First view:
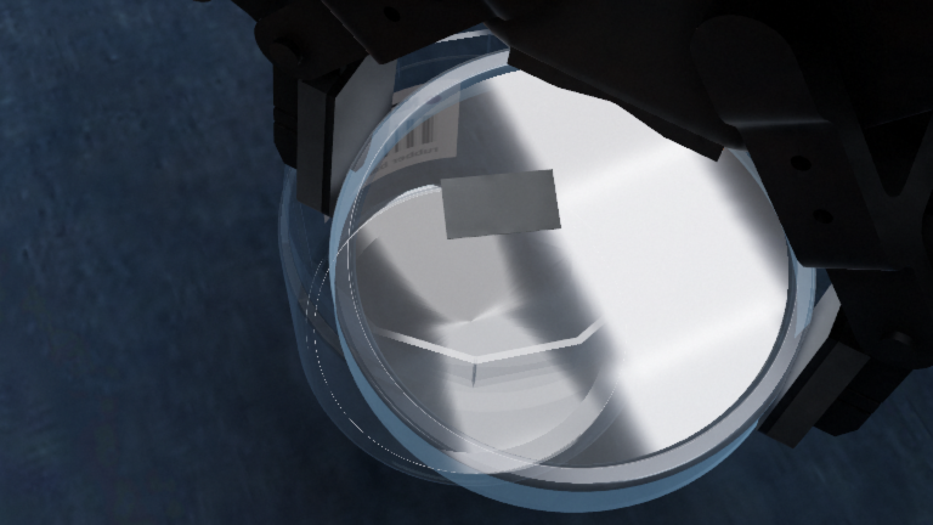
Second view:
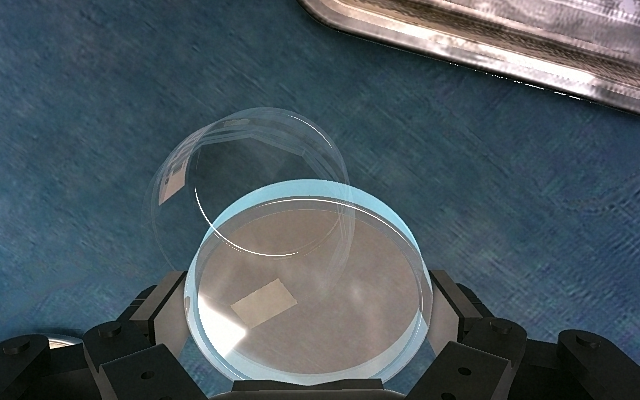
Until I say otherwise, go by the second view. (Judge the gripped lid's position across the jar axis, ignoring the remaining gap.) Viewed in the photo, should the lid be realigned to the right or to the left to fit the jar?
Left

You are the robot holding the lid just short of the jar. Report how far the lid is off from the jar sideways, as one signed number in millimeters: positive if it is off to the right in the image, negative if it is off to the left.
+27.8 mm

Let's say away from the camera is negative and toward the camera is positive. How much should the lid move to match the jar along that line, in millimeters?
+9.6 mm

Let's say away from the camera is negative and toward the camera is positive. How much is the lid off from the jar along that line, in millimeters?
-9.6 mm

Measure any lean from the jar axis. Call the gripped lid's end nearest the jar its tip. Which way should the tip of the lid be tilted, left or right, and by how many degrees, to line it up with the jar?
Right, 2 degrees

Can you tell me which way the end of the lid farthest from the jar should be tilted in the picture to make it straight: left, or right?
Left

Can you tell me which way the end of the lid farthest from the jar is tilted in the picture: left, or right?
Right

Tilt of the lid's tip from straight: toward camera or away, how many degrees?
Toward, 4°

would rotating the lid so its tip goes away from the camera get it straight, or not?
yes

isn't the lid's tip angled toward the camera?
yes
